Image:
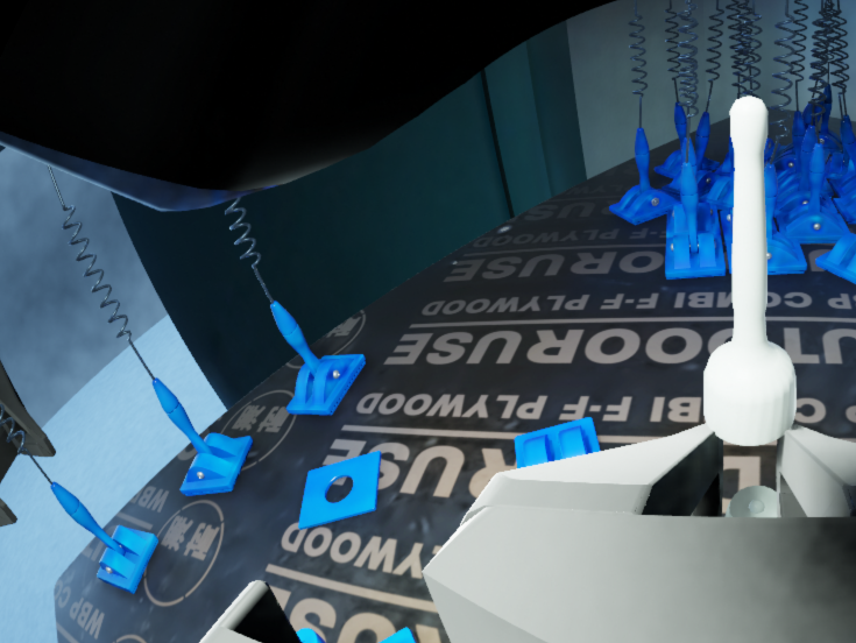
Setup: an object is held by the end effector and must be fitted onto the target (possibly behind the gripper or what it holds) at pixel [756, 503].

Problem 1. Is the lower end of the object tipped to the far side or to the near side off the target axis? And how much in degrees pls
0°

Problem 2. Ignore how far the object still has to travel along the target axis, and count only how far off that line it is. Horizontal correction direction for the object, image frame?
right

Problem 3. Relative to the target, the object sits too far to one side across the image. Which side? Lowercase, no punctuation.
left

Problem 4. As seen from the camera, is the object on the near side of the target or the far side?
near
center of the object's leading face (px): (749, 412)
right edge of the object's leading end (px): (795, 412)
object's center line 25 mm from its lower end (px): (749, 307)
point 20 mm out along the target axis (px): (757, 449)
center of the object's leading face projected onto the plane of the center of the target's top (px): (749, 510)
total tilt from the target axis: 0°
